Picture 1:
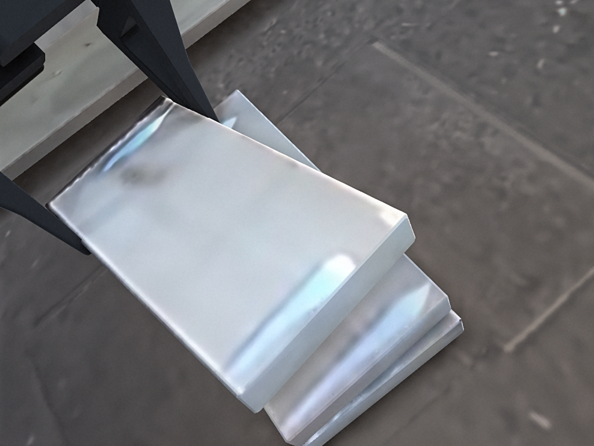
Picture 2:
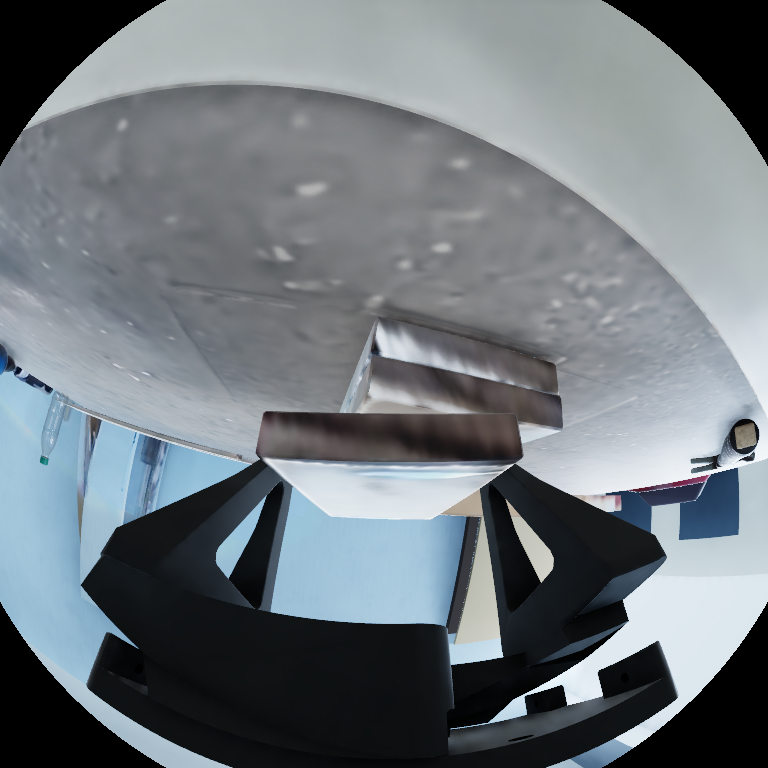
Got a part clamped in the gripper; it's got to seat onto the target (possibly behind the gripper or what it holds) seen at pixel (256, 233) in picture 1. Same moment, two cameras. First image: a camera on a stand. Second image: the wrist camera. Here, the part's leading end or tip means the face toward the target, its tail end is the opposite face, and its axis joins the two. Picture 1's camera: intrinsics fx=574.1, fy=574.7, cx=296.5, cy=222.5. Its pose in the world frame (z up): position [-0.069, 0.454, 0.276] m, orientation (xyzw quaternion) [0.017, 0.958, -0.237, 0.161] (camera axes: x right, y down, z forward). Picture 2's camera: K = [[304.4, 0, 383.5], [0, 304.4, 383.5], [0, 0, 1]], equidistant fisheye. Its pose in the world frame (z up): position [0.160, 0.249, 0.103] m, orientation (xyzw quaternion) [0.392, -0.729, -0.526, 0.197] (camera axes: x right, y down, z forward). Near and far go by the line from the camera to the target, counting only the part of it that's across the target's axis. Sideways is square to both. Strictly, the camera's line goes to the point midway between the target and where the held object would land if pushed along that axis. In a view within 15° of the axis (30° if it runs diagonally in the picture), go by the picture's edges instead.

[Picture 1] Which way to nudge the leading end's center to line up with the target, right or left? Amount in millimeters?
Right, 13.6 mm

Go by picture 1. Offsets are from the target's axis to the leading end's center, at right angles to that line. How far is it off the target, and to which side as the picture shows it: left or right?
13.6 mm to the left

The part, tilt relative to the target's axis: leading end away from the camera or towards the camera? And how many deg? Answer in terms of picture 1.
Towards, 10°

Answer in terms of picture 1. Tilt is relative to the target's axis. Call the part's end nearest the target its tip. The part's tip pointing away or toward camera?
toward

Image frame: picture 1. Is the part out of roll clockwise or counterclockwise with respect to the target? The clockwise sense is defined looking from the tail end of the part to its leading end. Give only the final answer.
Counterclockwise
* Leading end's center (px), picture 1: (207, 228)
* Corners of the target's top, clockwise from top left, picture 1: (116, 186), (237, 87), (452, 299), (285, 443)
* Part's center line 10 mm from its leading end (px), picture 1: (196, 214)
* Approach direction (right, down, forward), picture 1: [0.32, 0.45, 0.84]
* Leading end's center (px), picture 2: (383, 476)
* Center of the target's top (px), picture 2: (409, 449)
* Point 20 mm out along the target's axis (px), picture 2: (405, 485)
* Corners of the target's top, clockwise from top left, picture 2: (361, 393), (564, 431), (426, 469), (331, 454)
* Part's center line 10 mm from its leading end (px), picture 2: (383, 495)
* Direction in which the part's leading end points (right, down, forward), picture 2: [0.02, -0.86, 0.52]
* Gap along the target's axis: 17.2 mm
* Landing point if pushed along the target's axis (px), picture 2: (387, 444)
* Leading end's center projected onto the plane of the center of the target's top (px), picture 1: (225, 246)

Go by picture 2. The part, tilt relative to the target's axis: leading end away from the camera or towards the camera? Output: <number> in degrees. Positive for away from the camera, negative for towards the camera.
9

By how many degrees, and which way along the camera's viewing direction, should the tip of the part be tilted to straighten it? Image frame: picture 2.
9° toward the camera
